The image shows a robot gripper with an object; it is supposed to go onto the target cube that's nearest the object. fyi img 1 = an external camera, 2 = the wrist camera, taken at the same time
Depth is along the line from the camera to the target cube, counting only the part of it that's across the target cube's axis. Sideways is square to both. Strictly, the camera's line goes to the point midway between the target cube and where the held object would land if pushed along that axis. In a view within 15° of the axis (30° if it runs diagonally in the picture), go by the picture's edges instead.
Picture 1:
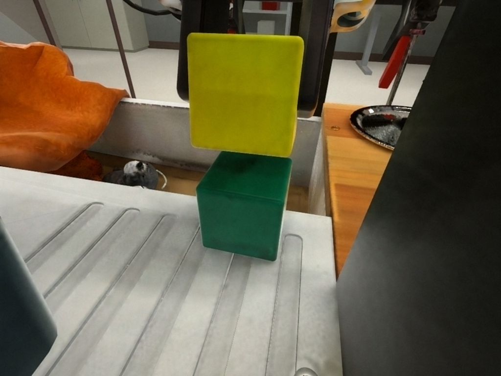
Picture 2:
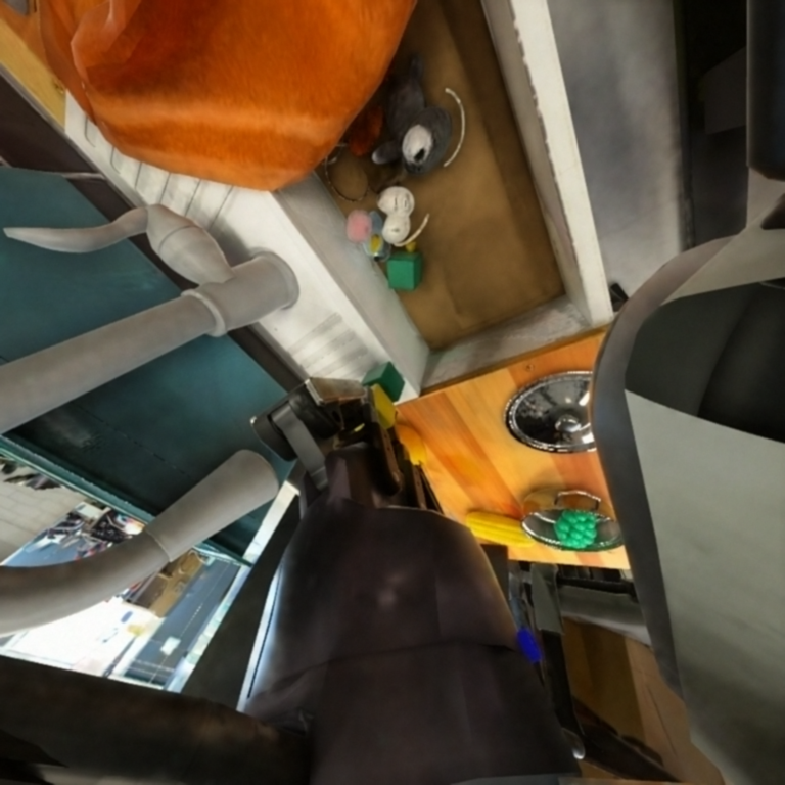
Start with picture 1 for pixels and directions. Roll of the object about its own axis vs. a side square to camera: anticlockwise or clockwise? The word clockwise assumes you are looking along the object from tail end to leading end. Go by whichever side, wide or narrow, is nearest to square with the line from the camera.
Clockwise

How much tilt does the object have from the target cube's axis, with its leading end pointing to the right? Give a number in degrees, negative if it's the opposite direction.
-2

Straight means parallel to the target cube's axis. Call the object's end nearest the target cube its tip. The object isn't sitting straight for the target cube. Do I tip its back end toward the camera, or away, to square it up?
Toward
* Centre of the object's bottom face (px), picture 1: (248, 143)
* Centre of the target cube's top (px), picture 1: (248, 170)
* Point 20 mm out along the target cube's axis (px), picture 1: (250, 116)
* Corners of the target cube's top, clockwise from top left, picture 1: (222, 146), (293, 156), (284, 203), (193, 187)
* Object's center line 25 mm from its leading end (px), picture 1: (253, 59)
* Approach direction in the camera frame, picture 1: [-0.03, 0.80, 0.60]
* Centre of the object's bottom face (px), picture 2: (373, 402)
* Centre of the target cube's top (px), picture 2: (377, 394)
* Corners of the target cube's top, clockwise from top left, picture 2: (356, 387), (381, 377), (399, 402), (374, 409)
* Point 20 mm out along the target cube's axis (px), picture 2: (370, 409)
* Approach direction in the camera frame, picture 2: [0.28, -0.63, 0.72]
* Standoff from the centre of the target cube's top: 10.8 mm
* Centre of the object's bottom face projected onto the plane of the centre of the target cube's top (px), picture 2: (377, 394)
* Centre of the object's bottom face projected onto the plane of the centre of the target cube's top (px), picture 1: (248, 170)
